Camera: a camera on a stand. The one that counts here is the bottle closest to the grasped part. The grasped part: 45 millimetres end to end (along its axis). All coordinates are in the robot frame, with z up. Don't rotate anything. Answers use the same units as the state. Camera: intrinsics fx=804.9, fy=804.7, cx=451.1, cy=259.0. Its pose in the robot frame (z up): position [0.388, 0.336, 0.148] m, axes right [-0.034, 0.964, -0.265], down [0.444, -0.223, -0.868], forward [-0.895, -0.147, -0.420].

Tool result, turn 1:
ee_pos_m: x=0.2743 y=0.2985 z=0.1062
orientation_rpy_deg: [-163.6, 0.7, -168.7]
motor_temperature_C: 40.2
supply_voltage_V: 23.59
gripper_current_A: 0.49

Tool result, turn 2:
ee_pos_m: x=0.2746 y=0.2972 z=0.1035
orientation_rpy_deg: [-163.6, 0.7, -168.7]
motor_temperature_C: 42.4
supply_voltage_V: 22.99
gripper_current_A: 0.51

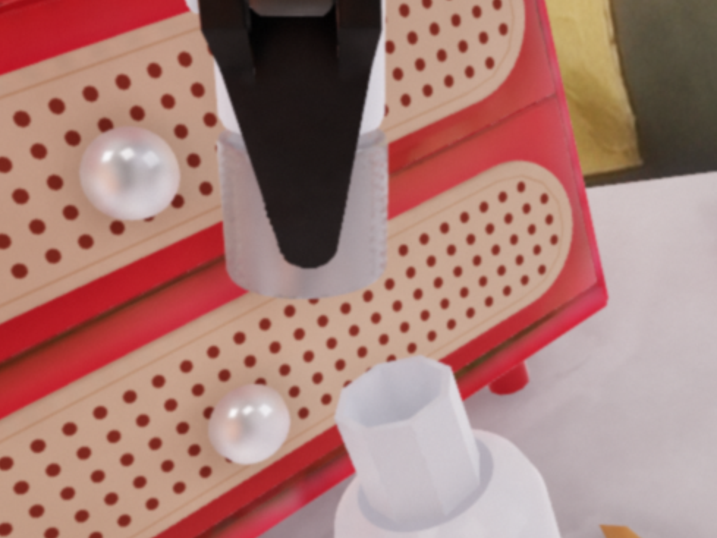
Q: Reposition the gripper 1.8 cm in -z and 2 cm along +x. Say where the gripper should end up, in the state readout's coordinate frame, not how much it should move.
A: x=0.2946 y=0.2972 z=0.0855
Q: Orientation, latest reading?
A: [-163.6, 0.7, -168.7]
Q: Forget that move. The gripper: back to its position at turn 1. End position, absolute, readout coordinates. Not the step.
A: x=0.2743 y=0.2985 z=0.1062
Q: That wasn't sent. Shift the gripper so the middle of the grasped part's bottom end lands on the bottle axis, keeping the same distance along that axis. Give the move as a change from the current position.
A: x=0.0070 y=0.0082 z=0.0000
